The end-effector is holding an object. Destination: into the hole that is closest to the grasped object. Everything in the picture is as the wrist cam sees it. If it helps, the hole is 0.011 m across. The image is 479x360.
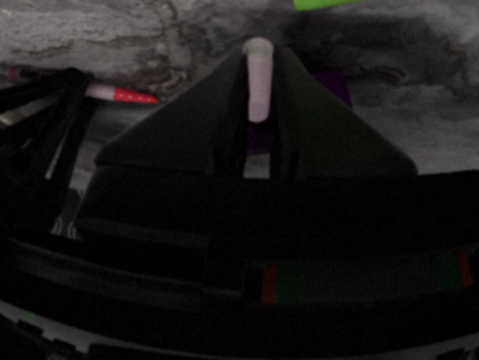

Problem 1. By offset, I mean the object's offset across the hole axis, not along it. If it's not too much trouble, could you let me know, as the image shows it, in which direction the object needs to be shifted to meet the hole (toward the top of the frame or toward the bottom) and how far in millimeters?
Toward the bottom of the frame, 2.3 mm
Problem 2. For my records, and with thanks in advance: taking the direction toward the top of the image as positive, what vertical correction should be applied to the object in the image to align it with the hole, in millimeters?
-2.3 mm
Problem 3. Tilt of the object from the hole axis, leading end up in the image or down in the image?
Down
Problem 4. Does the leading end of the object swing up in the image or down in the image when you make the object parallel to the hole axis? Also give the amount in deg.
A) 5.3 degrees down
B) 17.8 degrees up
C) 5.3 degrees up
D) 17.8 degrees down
B
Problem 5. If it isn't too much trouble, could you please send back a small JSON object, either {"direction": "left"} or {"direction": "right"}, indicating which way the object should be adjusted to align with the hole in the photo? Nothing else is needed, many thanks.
{"direction": "right"}
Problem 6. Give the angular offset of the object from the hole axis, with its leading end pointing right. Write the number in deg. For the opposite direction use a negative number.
-0.6
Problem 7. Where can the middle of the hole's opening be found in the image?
(261, 120)
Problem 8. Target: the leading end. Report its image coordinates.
(256, 111)
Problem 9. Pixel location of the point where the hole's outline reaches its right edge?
(274, 120)
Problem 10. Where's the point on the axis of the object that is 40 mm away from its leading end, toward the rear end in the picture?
(258, 50)
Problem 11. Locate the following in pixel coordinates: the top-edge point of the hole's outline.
(261, 108)
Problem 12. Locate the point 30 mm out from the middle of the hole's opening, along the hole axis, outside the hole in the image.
(264, 104)
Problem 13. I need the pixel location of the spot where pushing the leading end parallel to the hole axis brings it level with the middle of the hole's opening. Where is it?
(256, 115)
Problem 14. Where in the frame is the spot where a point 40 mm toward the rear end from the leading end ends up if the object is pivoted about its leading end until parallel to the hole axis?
(258, 84)
